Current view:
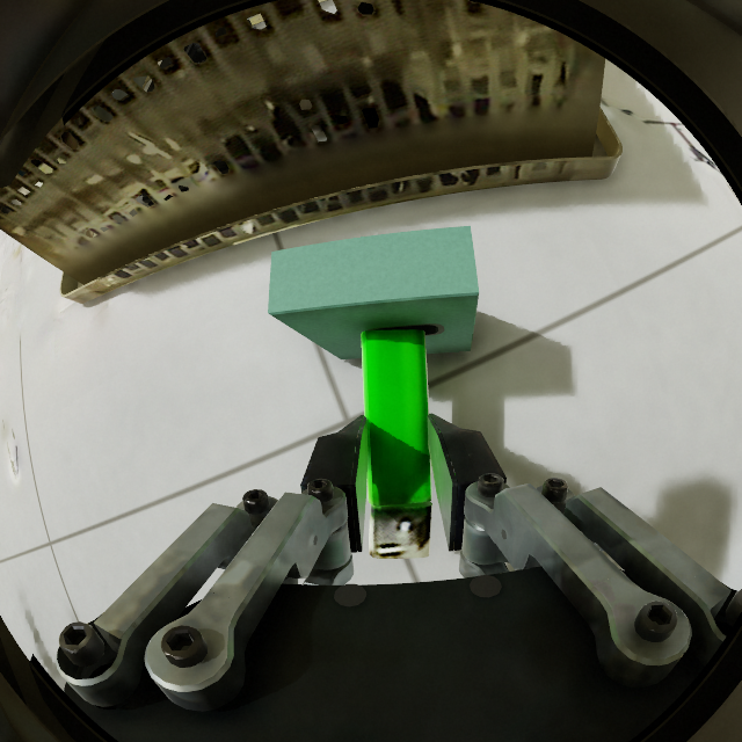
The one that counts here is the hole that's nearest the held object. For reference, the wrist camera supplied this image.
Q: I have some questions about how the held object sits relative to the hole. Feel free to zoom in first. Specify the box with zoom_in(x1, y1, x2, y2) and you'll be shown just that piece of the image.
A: zoom_in(270, 290, 570, 590)
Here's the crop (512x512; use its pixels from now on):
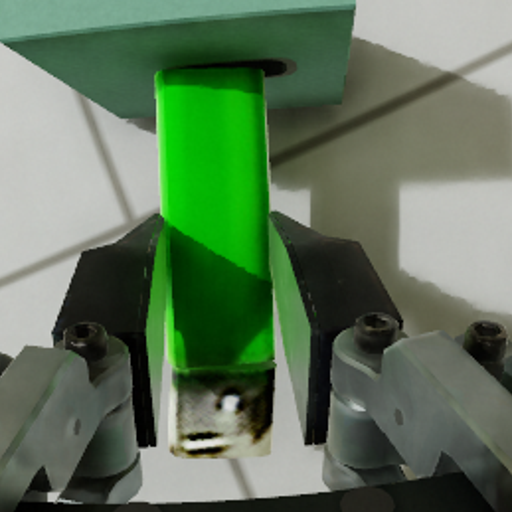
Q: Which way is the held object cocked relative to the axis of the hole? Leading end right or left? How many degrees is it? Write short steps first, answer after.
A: Leading end at (209, 73)
50 mm back along its center line: (216, 307)
If it were straight, that would be at (216, 310)
The difference has a component of 0.1 px left
At about 4.78 px/mm, that's 0.1 / 4.78 = 0.0 mm
Its back end leans asin(0.0 / 50) = 0° that way
So: 0°
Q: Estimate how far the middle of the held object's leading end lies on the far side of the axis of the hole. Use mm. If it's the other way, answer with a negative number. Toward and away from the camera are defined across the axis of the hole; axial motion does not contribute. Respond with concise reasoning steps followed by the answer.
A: Leading end at (209, 73), hole at (230, 71)
Gap along the axis ≈ 2.0 mm
Pushed straight in, it lands at (209, 64)
Its miss has a component of 7.8 px to the near side
Scale that way ≈ 1.23 px/mm
Offset = 7.8 / 1.23 = 6.3 mm
So: -6.3
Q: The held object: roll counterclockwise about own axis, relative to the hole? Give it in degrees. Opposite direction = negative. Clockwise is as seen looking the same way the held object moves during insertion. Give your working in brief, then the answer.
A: Across its leading end, its midline runs from (155, 74) to (261, 72)
Matched to the hole, that would run from (157, 76) to (263, 70)
So it's rolled about 18° clockwise
So: -18
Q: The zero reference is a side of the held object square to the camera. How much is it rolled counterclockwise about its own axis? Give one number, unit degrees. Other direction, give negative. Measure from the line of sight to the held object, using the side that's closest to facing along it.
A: -9
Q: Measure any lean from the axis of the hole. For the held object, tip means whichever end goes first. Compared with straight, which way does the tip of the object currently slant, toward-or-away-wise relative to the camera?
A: Toward the camera
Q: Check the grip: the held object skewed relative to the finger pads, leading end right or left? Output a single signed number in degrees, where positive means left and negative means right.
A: -1
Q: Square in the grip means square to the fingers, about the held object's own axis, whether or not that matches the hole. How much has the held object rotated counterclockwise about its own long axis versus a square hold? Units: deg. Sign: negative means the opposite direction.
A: -8
